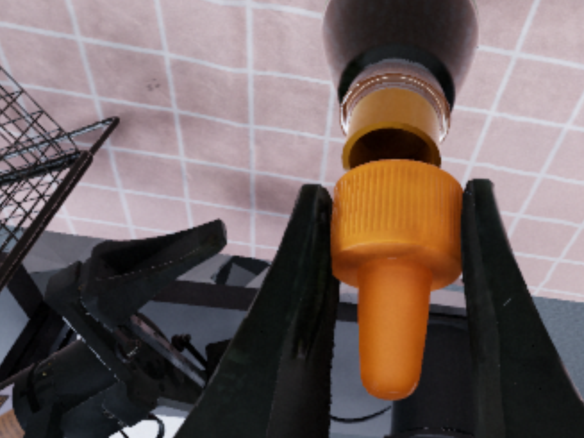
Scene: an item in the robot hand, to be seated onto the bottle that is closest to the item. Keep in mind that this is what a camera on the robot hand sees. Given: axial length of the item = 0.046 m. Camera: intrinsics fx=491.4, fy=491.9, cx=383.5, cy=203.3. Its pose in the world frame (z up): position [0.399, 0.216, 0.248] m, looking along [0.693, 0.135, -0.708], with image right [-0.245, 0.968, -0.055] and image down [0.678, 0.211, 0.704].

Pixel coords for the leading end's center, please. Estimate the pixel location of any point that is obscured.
[398, 196]

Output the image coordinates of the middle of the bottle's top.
[391, 162]

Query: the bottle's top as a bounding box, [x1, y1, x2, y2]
[341, 121, 441, 198]

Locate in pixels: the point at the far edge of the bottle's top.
[389, 198]

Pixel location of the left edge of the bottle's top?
[341, 159]

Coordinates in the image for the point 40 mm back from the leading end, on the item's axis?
[392, 367]

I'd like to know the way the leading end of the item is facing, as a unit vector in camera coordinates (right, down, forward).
[0.04, -0.86, 0.51]

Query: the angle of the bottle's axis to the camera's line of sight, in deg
40 deg

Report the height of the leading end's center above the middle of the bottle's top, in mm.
10.9 mm

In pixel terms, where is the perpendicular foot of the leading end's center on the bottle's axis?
[389, 192]

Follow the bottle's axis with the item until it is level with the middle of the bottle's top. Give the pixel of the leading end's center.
[399, 166]

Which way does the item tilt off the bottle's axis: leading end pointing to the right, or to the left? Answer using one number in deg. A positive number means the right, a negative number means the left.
-1

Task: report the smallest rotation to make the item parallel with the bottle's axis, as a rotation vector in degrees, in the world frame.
[4, -14, 0]

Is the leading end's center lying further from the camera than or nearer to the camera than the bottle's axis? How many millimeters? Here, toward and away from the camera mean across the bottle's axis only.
Further, 1.2 mm

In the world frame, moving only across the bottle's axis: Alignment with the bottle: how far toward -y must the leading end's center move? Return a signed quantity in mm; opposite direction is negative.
2.5

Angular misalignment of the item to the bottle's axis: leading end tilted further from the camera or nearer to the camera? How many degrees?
Nearer, 14 deg
